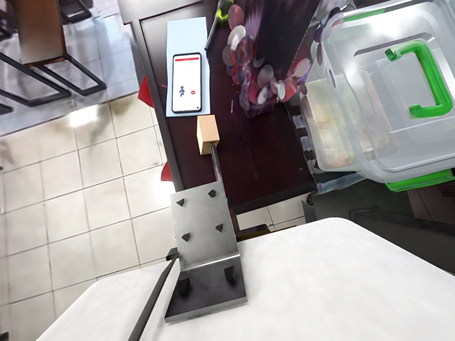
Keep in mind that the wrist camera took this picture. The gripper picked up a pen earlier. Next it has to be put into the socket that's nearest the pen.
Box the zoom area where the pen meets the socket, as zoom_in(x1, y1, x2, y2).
zoom_in(160, 90, 260, 190)
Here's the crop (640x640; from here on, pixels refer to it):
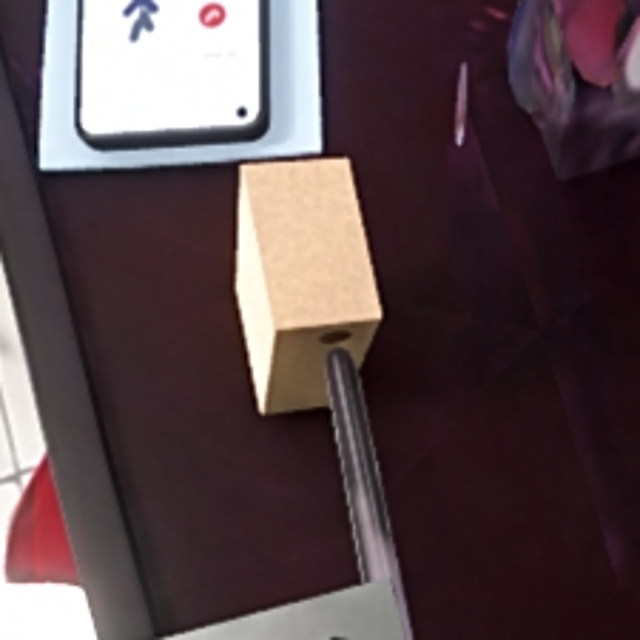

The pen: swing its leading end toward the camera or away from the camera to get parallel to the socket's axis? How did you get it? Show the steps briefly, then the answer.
If it were straight, the pen would be seen about 71° from end-on
It's seen about 46° from end-on
Its back end leans 71 - 46 = 25° toward the camera, so its leading end points away from the camera
=> Toward

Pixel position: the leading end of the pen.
(338, 355)

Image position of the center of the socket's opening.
(334, 337)

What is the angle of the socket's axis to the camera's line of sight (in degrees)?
69

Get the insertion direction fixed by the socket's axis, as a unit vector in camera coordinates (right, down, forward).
[-0.21, -0.97, 0.14]

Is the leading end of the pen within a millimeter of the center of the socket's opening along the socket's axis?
No

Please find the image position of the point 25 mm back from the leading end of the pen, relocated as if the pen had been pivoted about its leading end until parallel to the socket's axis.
(355, 439)

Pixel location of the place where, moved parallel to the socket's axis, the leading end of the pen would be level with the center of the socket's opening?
(334, 336)
